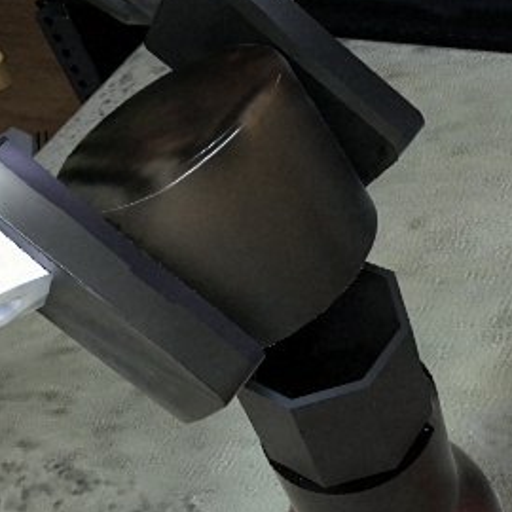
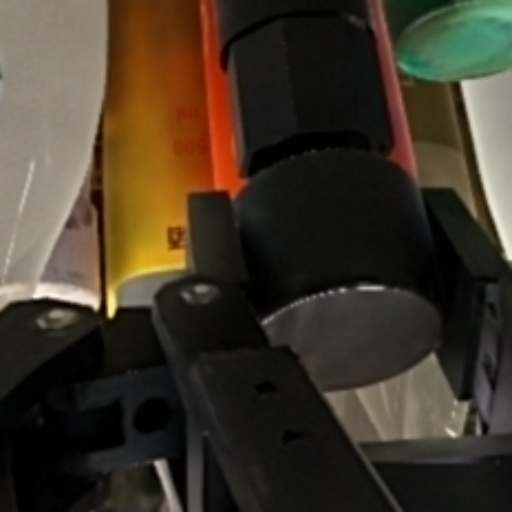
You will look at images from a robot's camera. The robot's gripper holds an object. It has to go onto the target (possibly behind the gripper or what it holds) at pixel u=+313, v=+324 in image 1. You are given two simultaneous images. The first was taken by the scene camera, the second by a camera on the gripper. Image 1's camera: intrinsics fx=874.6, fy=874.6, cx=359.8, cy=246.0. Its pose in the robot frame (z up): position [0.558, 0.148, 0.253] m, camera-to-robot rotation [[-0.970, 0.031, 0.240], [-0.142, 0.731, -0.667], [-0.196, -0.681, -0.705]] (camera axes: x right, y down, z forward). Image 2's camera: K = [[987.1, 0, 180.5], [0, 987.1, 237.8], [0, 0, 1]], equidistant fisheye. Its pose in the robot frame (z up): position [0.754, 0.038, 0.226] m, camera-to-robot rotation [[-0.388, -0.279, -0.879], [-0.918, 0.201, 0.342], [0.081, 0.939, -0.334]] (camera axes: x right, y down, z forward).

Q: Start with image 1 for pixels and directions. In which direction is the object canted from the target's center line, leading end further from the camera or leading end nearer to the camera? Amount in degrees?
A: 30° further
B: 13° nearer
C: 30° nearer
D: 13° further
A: B

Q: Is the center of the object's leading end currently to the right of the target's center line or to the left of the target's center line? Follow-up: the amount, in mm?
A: 2.9 mm left

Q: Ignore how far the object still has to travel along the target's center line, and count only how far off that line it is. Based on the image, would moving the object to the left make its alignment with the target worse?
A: Yes

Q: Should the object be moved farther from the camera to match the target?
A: No

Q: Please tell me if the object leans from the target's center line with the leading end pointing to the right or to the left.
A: right

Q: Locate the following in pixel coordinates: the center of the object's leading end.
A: [268, 266]

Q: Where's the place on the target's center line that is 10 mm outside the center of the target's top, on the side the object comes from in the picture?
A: [296, 278]

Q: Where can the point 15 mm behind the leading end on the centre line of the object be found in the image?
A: [208, 184]

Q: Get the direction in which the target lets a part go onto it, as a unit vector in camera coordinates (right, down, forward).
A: [0.20, 0.68, 0.71]

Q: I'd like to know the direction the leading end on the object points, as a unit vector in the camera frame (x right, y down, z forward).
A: [0.46, 0.71, 0.53]

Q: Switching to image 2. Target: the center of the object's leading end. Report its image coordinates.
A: [323, 216]

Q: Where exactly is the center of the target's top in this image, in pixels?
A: [315, 161]

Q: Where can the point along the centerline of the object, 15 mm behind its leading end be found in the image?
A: [336, 288]

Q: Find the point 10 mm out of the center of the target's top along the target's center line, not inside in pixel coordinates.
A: [323, 213]

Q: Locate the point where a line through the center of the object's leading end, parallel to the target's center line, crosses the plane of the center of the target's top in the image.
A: [314, 152]

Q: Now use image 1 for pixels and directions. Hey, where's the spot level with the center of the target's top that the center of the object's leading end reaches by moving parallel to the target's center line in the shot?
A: [290, 320]

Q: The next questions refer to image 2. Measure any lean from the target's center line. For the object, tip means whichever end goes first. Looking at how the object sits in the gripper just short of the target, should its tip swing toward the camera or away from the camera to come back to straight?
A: Its tip should swing 18° toward the camera.
